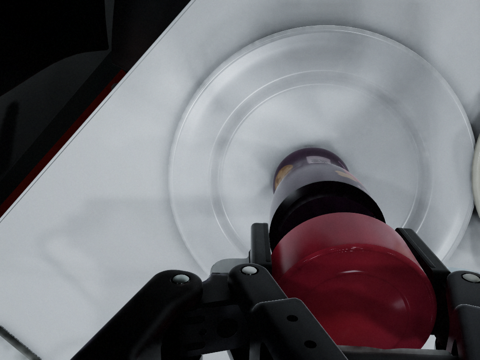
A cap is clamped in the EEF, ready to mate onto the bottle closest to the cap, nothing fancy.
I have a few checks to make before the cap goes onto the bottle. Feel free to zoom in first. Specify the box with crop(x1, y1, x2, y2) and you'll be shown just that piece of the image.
crop(210, 100, 470, 360)
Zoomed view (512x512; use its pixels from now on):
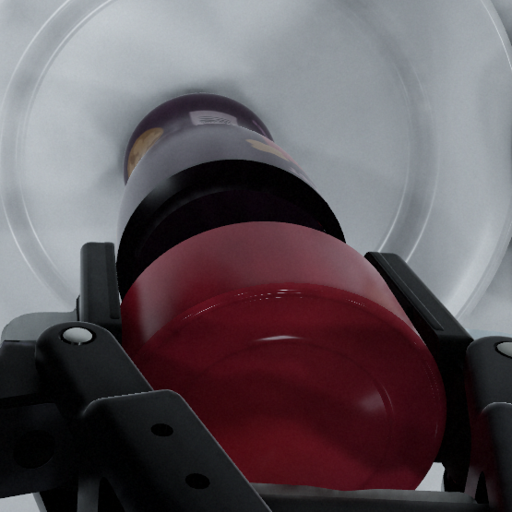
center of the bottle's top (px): (237, 290)
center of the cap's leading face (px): (253, 349)
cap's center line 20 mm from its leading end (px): (276, 425)
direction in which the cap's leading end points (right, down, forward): [0.04, -0.37, 0.93]
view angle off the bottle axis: 23°
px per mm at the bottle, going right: 5.0
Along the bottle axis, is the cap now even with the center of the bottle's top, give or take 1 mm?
no
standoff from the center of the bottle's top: 25 mm
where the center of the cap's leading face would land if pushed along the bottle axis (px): (236, 294)
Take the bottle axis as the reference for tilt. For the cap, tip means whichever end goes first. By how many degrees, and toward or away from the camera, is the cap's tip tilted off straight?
9 degrees, toward the camera.
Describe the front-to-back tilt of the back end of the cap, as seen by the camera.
Leaning away from the camera
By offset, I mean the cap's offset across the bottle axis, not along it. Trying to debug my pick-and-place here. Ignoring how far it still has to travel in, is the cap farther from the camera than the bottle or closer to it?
Farther
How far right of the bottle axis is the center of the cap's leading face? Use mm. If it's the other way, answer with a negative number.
0
